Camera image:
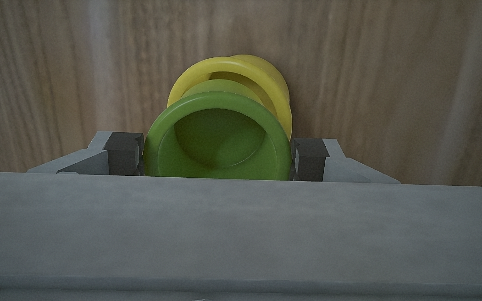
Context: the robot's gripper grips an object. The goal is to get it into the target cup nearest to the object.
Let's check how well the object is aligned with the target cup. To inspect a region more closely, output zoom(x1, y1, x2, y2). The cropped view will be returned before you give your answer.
zoom(110, 0, 310, 200)
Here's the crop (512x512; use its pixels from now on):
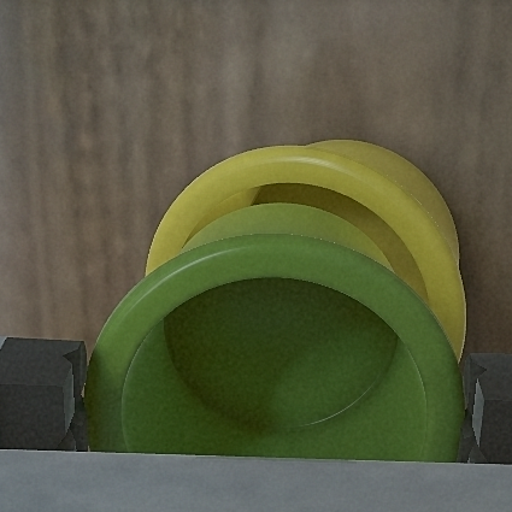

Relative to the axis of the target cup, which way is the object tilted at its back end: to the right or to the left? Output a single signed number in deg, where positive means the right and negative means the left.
15

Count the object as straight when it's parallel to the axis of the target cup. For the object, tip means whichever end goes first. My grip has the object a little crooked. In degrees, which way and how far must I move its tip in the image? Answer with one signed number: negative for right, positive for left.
-15°

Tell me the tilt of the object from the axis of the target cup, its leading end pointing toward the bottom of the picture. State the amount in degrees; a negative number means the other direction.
-1

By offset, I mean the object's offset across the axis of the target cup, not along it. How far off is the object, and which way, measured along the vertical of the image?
2 mm toward the top

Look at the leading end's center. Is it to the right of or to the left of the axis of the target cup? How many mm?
0 mm

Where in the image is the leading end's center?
(282, 320)

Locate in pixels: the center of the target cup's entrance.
(297, 315)

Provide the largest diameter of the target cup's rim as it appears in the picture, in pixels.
270 px

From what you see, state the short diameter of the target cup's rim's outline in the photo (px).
241 px

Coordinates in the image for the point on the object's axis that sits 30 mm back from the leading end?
(275, 402)

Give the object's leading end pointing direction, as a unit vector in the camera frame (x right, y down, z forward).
[-0.01, -0.42, 0.91]

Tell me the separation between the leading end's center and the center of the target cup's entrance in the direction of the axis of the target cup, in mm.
8 mm

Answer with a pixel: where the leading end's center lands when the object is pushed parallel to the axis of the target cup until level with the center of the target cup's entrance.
(295, 304)

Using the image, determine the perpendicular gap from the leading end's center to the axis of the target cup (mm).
2 mm
